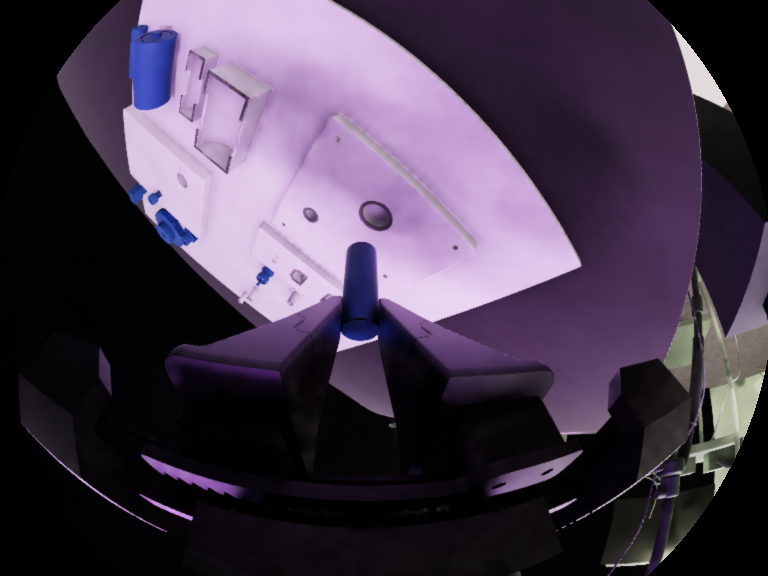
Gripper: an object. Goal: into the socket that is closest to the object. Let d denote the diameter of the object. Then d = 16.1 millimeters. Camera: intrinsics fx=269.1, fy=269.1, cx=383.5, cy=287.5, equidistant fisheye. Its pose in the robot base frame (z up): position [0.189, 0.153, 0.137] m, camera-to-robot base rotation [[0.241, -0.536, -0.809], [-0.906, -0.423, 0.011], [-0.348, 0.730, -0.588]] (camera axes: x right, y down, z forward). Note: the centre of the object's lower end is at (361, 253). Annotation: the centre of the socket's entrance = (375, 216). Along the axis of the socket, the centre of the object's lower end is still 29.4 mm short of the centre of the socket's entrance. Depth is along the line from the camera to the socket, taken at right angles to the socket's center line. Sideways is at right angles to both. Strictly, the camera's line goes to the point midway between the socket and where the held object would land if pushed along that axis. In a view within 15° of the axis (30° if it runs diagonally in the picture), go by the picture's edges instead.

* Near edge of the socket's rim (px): (381, 206)
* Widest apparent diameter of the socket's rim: 28 px
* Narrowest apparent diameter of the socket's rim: 21 px
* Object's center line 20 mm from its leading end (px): (360, 279)
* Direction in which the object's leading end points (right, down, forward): [-0.04, -0.72, 0.69]
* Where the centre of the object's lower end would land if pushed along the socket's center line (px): (381, 221)
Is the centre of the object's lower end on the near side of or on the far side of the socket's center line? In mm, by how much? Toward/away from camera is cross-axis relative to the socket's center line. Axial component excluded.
Far side, 1 mm
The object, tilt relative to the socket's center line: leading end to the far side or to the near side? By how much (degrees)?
Far side, 15 degrees
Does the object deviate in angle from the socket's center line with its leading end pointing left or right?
Left
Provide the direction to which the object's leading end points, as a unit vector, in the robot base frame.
[-0.18, 0.35, -0.92]
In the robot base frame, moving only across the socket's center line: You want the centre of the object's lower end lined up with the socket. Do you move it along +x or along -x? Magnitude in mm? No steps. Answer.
+x, 2 mm
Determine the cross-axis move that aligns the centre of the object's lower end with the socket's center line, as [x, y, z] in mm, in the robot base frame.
[2.1, 4.4, 0.0]
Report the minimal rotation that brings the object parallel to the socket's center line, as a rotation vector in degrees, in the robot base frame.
[-21, -11, 0]
